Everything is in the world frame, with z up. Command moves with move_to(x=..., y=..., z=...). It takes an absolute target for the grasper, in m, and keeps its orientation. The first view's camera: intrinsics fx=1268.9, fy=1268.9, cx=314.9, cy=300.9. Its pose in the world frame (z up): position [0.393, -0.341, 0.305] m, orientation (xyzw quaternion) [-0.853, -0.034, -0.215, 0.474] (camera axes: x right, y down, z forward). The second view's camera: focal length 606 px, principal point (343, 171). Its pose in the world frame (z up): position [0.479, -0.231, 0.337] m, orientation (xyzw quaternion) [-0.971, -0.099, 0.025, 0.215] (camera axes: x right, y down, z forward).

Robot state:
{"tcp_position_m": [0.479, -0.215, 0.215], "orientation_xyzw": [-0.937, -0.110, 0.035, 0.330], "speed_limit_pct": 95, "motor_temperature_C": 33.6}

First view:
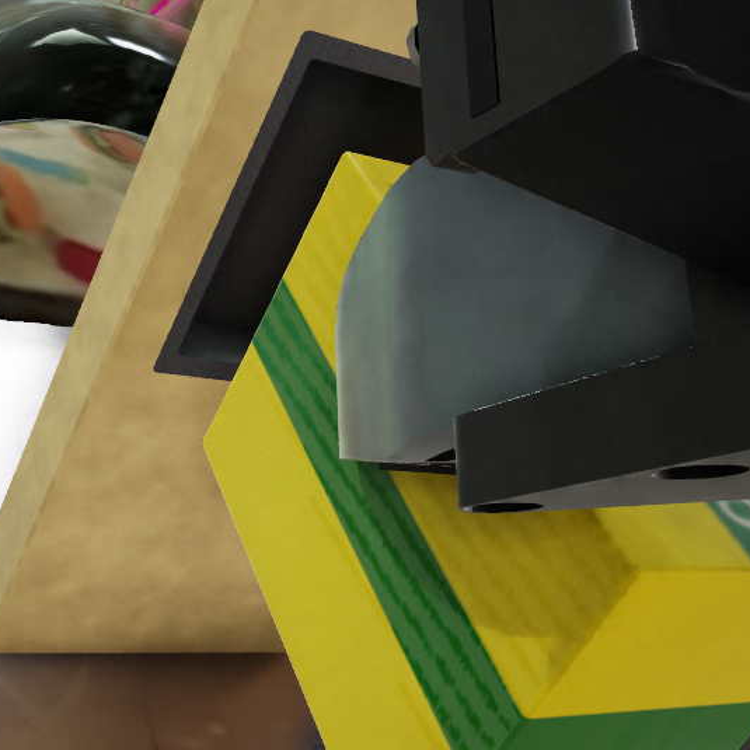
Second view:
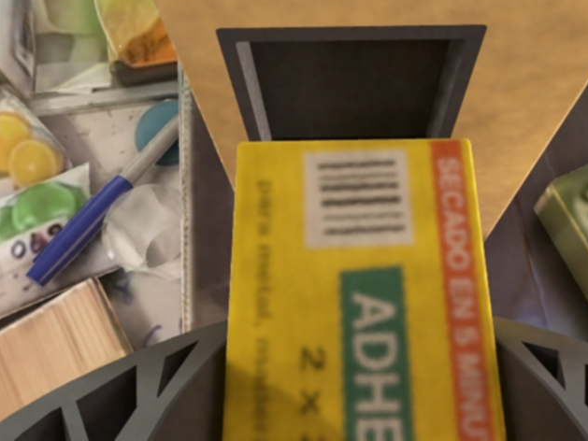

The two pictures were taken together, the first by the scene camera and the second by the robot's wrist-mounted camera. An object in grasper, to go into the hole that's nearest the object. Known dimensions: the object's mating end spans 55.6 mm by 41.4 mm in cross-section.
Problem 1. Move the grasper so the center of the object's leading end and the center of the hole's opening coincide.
move_to(x=0.475, y=-0.199, z=0.220)
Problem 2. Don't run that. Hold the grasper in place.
move_to(x=0.479, y=-0.215, z=0.215)
